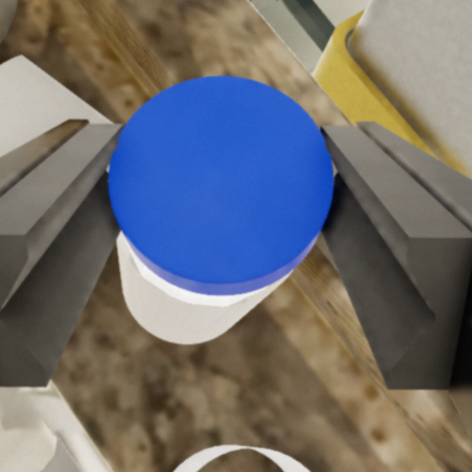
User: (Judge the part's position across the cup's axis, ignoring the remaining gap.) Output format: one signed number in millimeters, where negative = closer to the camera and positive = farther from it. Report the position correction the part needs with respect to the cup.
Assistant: -3

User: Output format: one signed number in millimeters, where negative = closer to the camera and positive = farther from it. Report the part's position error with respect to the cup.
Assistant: 3

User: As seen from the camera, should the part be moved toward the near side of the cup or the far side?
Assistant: near

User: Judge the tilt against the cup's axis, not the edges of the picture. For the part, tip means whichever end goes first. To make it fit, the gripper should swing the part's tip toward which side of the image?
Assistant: Left

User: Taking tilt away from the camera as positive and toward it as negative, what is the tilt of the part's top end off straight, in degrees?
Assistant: -6°

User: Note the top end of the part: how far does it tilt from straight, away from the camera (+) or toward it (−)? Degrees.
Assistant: -6°

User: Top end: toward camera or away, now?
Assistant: toward
